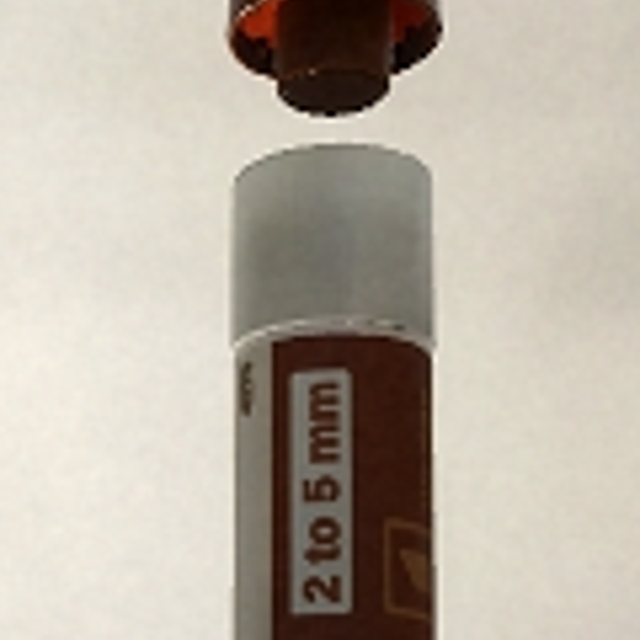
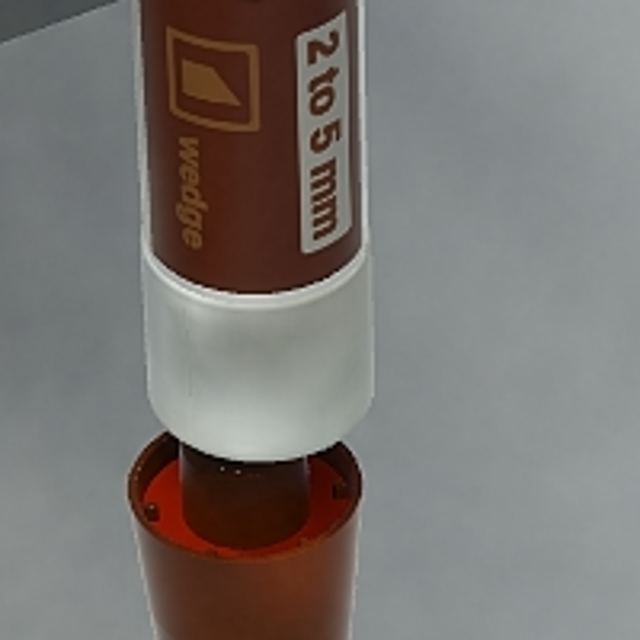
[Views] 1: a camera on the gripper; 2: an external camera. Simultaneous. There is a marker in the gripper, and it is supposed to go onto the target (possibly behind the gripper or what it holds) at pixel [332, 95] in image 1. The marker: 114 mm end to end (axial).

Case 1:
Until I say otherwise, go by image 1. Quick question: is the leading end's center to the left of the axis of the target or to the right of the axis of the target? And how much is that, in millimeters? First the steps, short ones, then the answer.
Leading end at (331, 182), target at (332, 95)
Gap along the axis ≈ 6.8 mm
Pushed straight on, it lands at (331, 112)
Its miss has a component of 1.0 px left
Scale that way ≈ 11.37 px/mm
Offset = 1.0 / 11.37 = 0.1 mm
So: 0.1 mm left
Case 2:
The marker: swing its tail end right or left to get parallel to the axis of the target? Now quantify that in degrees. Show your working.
Leading end at (331, 182)
30 mm back along its center line: (332, 510)
If it were straight, that would be at (330, 508)
The difference has a component of 2.7 px right
At about 11.66 px/mm, that's 2.7 / 11.66 = 0.2 mm
Its tail end leans asin(0.2 / 30) = 0° that way
So: 0°
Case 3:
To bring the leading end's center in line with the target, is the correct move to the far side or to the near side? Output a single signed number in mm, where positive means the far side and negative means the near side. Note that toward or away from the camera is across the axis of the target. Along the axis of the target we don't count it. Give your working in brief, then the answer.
Image 1: leading end at (331, 182), target at (332, 95)
Image 2: leading end at (261, 390), target at (242, 433)
Let g be the gap along the axis, d the offset away from image 1's camera, and s the offset to the right in image 1
s ≈ -0.1 mm
In image 1 it looks 7.5 mm out along the axis: 0.9 g + 0.44 d = 7.5
In image 2 it looks 3.3 mm out along the axis: 0.77 g - 0.55 d + 0.34 s = 3.3
Solving: g = 6.7 mm, d = 3.3 mm
So: -3.3
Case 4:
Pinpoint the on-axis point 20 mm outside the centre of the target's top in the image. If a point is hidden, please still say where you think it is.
(332, 311)
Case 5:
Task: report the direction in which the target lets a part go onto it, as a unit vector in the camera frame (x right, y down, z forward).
[0.03, -0.98, 0.18]
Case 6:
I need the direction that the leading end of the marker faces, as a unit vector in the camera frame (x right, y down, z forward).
[0.02, -0.99, 0.17]
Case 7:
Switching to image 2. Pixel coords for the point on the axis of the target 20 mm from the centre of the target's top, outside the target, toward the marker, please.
(230, 237)
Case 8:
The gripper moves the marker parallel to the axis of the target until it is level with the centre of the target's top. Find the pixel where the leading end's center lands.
(264, 455)
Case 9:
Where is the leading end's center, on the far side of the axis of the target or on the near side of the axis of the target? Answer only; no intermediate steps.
near side
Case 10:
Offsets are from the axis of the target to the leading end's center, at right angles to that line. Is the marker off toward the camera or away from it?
toward
